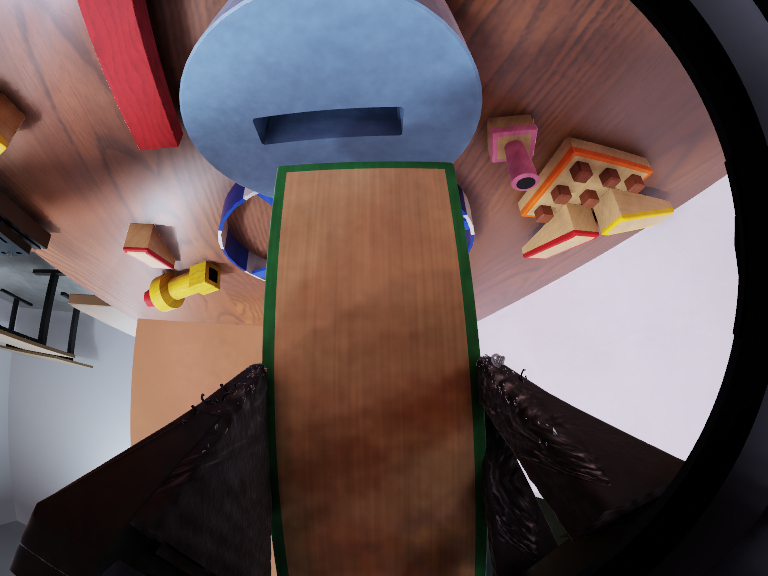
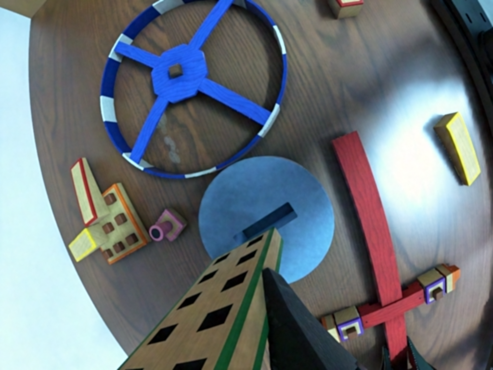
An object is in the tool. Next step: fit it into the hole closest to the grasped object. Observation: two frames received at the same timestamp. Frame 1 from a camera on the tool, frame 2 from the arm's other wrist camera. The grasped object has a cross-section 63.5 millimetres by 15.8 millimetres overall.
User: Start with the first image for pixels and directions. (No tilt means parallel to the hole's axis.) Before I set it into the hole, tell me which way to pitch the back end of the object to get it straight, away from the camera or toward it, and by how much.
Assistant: Toward the camera by 2°

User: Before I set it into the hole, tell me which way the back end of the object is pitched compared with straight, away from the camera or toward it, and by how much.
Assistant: Away from the camera by 2°

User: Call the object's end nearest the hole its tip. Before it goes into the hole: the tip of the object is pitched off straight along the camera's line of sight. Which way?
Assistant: Toward the lens

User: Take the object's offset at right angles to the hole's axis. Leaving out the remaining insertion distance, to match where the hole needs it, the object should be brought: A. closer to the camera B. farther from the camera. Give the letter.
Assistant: B

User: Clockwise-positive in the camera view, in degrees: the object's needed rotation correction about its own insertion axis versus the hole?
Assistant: -2°

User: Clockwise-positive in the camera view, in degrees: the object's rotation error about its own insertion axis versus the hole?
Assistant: 2°

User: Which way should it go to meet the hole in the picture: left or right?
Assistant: Left
